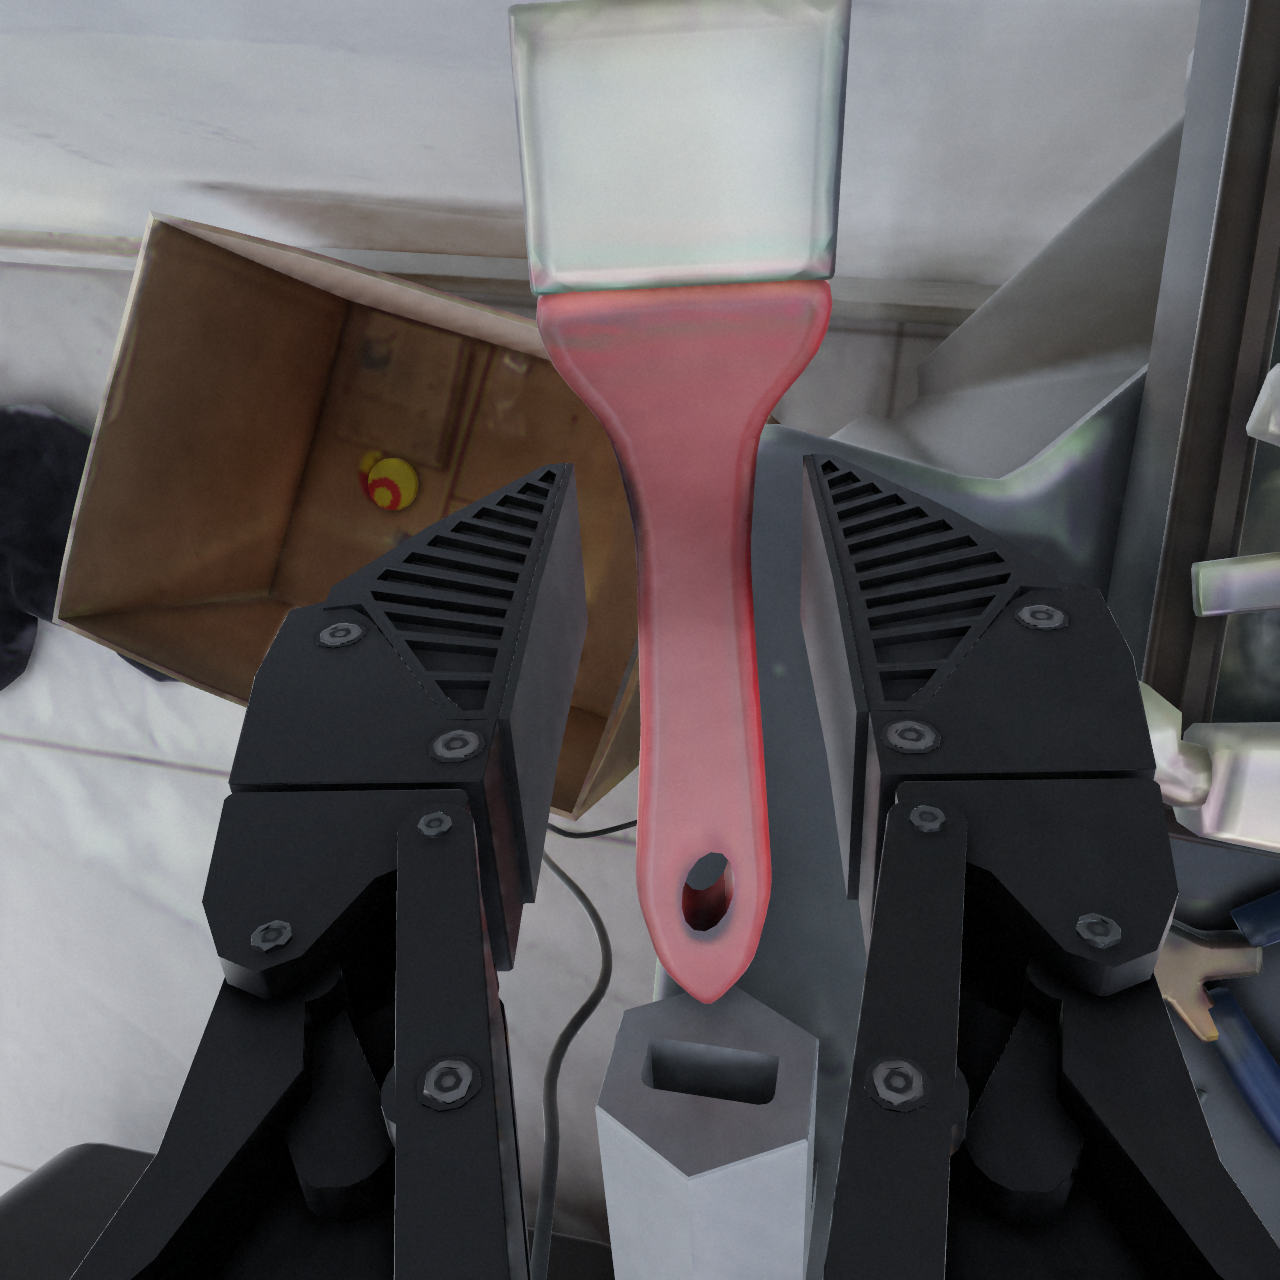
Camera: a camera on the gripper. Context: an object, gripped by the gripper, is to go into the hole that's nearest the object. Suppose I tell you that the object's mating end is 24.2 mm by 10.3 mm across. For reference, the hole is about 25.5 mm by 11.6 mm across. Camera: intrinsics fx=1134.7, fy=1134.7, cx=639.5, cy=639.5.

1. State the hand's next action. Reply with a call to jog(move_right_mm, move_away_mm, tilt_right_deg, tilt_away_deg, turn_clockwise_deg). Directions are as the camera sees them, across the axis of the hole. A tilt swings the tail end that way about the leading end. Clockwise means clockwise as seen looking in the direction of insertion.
jog(0.0, -11.6, 0, 0, 11)
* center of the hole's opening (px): (709, 1070)
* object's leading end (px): (706, 988)
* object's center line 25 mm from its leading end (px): (704, 893)
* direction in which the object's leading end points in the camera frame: [0.05, 0.85, 0.52]
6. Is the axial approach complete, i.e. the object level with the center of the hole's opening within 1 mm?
no
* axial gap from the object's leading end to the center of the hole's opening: 9 mm
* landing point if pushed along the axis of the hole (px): (707, 1021)
